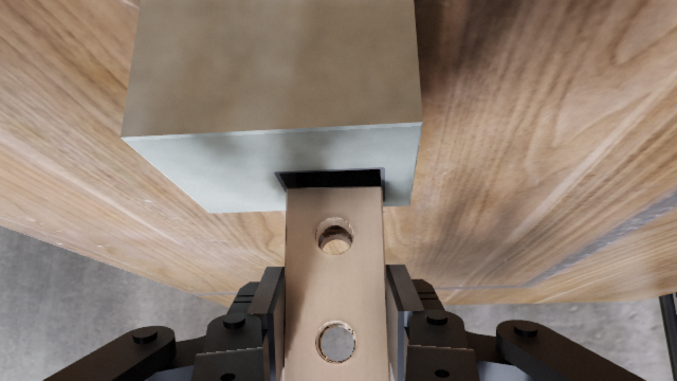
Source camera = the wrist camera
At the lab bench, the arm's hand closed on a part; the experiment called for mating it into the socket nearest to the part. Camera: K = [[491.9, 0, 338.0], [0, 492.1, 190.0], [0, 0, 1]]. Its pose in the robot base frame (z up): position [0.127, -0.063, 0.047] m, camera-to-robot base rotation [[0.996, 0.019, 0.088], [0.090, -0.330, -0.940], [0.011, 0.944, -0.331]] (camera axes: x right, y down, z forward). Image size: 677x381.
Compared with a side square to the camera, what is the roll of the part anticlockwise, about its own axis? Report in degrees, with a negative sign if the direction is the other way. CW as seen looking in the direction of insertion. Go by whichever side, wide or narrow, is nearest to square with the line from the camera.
1

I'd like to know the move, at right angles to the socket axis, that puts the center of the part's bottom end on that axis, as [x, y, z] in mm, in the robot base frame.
[-0.9, 6.4, 0.0]

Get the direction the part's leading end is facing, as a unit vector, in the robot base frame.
[0.00, 0.01, -1.00]

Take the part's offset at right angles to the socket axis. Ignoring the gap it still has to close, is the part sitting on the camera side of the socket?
No

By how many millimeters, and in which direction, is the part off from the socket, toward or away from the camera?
6.5 mm away from the camera

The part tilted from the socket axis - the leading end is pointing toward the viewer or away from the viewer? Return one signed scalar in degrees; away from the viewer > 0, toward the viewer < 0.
-1

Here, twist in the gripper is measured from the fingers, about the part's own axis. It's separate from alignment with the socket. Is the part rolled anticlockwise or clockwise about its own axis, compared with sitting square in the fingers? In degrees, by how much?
1° anticlockwise

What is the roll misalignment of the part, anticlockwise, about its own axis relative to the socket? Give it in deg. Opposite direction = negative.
-4
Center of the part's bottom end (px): (335, 200)
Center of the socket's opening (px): (334, 188)
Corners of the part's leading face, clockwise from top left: (285, 187), (382, 185), (377, 212), (295, 213)
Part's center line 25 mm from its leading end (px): (336, 275)
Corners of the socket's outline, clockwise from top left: (278, 173), (380, 168), (381, 200), (296, 204)
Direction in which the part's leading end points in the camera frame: [-0.01, -0.95, 0.32]
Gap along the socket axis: 2.2 mm
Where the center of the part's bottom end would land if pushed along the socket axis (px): (335, 194)
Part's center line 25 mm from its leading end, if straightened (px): (336, 274)
